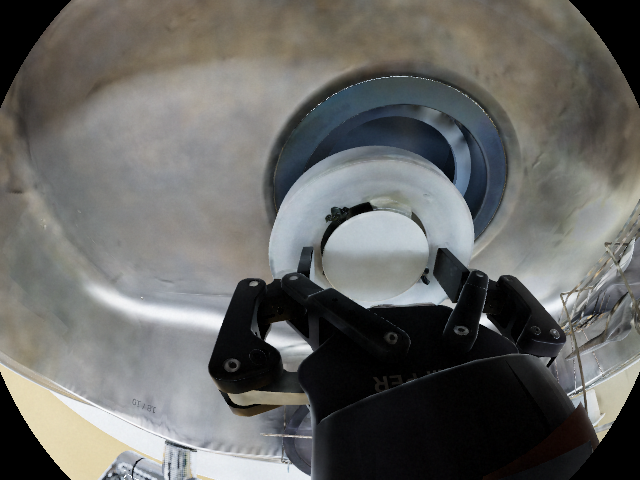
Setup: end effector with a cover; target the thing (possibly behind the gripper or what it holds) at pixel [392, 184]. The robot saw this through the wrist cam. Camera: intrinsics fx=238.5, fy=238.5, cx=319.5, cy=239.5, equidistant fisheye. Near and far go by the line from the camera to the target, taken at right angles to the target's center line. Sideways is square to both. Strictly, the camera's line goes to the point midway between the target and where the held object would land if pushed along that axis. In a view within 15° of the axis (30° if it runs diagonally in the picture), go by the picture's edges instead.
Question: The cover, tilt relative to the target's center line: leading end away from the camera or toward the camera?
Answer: away
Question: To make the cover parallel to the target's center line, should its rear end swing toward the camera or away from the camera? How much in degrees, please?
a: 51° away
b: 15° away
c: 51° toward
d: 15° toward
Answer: b
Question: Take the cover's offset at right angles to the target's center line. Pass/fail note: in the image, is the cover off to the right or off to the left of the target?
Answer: Off to the left
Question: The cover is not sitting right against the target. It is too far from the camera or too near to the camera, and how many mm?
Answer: Too far from the camera, by 11.4 mm.
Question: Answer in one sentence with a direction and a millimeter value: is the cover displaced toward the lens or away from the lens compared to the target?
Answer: It is displaced 11.4 mm away from the lens.
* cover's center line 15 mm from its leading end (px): x=378, y=258
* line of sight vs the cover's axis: 34°
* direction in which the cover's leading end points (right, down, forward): [0.03, -0.50, 0.86]
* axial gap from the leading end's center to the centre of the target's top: 51.6 mm
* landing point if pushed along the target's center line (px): x=366, y=203
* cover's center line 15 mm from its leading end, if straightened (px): x=377, y=263
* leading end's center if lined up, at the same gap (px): x=408, y=226
